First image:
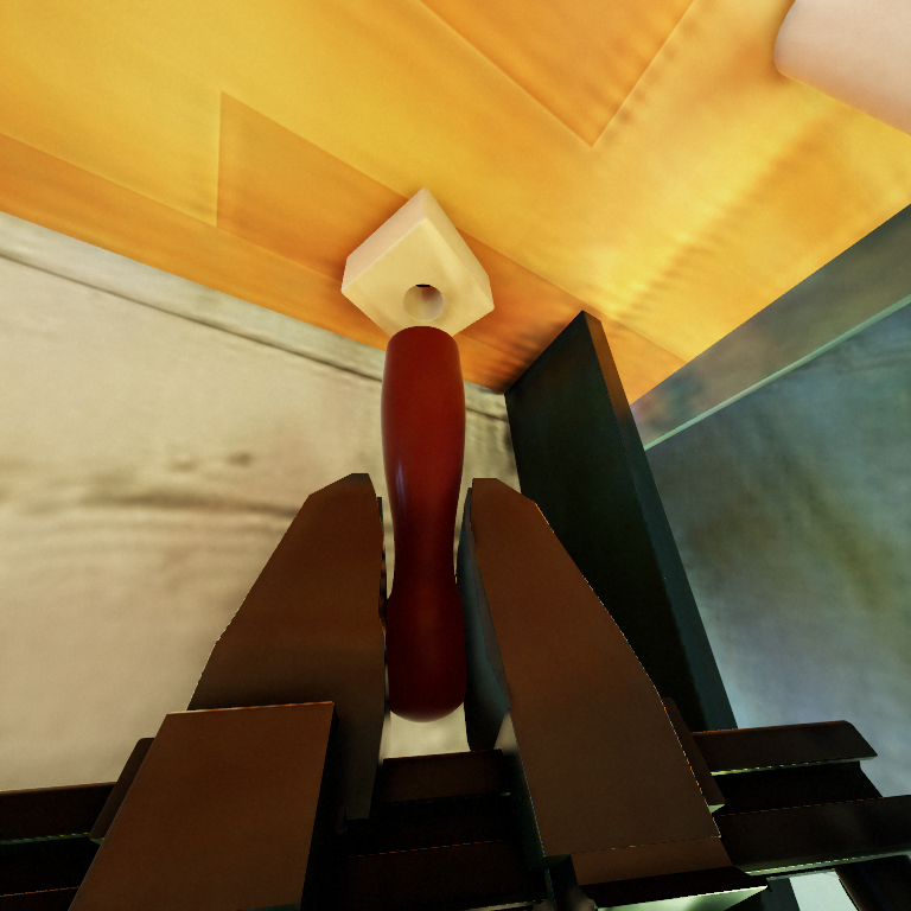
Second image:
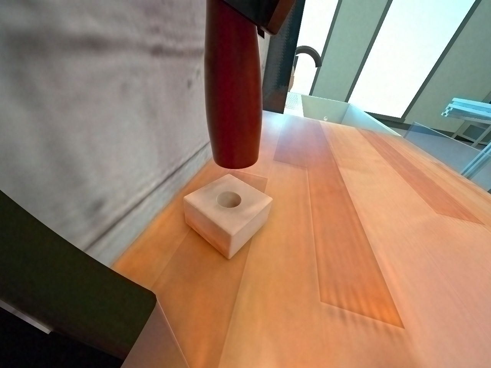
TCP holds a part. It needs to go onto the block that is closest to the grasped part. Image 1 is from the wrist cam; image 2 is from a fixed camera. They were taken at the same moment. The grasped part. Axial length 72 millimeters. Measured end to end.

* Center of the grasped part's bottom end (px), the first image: (422, 351)
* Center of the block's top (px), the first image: (420, 301)
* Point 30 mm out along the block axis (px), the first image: (421, 382)
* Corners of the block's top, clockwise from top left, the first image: (338, 291), (426, 215), (496, 309), (415, 361)
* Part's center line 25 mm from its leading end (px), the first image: (423, 446)
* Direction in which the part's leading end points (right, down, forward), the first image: [-0.04, -0.90, 0.43]
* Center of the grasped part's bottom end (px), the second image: (236, 158)
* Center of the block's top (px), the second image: (230, 197)
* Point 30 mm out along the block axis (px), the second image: (237, 133)
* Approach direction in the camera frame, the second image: [-0.13, 0.80, 0.58]
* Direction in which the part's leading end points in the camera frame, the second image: [0.00, 0.80, 0.60]
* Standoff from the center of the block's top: 20.5 mm
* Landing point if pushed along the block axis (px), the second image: (231, 198)
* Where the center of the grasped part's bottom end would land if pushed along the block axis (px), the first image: (422, 299)

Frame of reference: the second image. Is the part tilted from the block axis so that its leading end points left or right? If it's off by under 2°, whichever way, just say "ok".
Right

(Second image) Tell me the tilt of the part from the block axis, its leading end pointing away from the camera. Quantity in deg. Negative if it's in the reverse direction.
1

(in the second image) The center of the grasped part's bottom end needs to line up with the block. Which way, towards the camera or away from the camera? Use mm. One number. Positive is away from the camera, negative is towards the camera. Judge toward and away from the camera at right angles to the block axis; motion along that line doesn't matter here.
0.4
